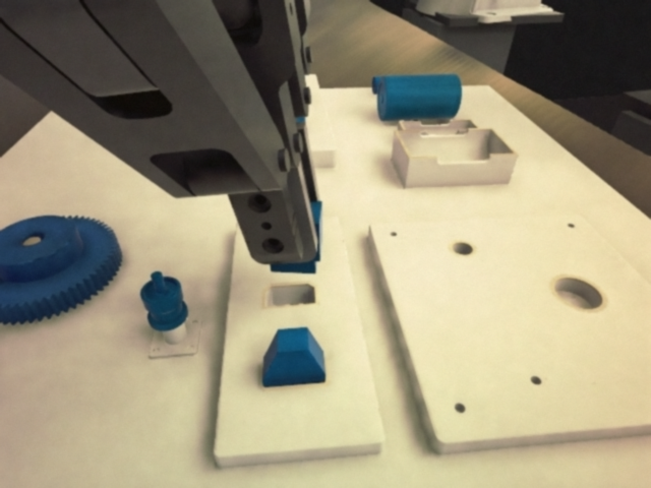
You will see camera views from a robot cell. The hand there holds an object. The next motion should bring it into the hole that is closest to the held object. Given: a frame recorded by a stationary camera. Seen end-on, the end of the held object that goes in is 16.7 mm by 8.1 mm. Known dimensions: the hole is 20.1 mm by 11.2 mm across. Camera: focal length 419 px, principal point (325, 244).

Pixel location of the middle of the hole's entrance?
(289, 294)

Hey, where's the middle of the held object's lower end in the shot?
(294, 265)

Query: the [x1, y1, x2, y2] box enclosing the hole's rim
[264, 283, 315, 306]

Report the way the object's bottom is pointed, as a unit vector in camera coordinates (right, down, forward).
[0.01, 0.73, 0.68]

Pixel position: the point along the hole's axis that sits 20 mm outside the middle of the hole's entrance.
(287, 256)

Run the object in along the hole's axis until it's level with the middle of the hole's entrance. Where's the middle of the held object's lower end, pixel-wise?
(295, 297)

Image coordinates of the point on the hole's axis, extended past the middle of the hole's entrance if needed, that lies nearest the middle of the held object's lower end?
(288, 262)

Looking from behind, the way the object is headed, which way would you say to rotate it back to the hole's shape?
Counterclockwise.

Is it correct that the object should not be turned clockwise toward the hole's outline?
Yes

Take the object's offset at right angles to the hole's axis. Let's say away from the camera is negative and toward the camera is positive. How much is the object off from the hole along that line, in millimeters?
+1.9 mm

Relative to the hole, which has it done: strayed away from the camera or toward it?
toward

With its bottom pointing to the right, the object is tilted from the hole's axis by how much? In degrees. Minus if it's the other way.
+2

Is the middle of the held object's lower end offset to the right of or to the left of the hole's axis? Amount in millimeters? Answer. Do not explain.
right, 2.3 mm

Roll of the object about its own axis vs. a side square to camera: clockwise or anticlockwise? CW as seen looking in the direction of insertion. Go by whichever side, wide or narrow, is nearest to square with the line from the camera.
clockwise
